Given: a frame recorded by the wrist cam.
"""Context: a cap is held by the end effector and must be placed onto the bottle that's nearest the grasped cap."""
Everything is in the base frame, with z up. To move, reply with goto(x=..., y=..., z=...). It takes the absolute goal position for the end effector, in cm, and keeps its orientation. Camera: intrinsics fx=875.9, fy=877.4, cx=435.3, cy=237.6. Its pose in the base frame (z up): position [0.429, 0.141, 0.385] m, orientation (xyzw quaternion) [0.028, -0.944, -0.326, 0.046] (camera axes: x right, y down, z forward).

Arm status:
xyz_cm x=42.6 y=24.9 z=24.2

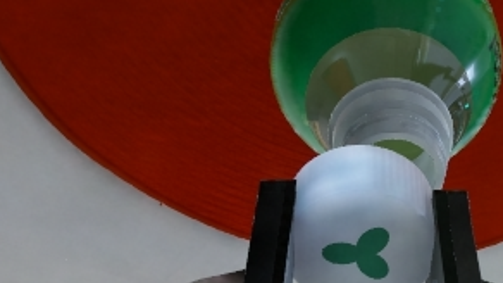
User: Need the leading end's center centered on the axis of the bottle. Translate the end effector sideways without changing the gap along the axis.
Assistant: goto(x=41.8, y=26.1, z=24.2)
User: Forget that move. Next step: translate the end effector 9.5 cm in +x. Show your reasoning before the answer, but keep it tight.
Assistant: Now at x=42.6 y=24.9 z=24.2
Move by x=9.5 y=0.0 z=0.0
x: 42.6 + 9.5 = 52.1
y: 24.9 + 0.0 = 24.9
z: 24.2 + 0.0 = 24.2
Final answer: goto(x=52.1, y=24.9, z=24.2)
